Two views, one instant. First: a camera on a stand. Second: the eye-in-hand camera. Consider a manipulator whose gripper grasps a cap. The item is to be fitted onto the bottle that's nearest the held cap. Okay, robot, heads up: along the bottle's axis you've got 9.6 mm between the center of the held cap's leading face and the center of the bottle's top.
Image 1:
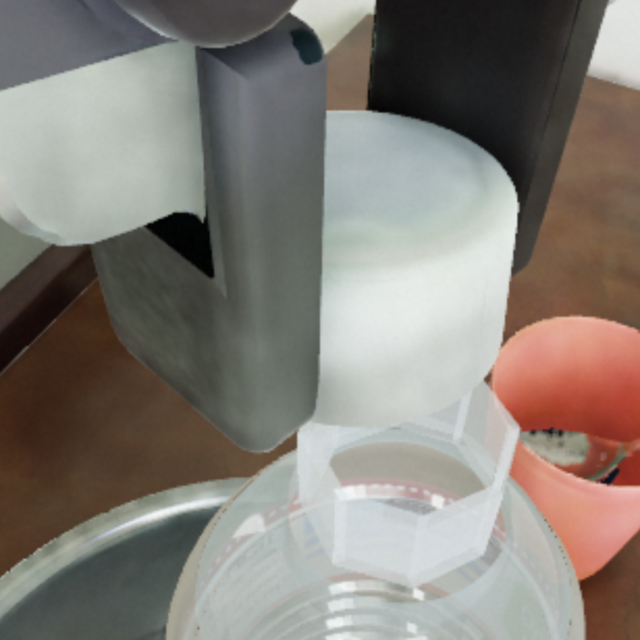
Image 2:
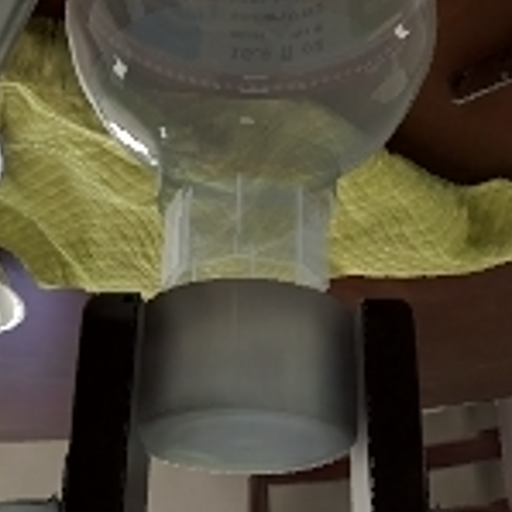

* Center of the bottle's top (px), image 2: x=244, y=288
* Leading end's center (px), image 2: x=245, y=327
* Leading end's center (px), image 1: x=360, y=323
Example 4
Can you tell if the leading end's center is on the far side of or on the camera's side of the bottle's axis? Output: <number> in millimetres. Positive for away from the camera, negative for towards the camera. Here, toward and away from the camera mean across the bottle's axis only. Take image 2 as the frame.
-9.0
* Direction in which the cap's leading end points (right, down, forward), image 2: [-0.01, -0.76, 0.65]
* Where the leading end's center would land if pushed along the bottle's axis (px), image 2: x=246, y=263
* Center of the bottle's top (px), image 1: x=412, y=431
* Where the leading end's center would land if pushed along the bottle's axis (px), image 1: x=356, y=384
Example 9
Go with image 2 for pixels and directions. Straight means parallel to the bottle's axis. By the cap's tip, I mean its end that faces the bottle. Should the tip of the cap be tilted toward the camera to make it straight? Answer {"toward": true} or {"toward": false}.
{"toward": true}
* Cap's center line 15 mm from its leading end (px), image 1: x=358, y=196
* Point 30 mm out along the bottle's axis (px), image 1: x=447, y=199
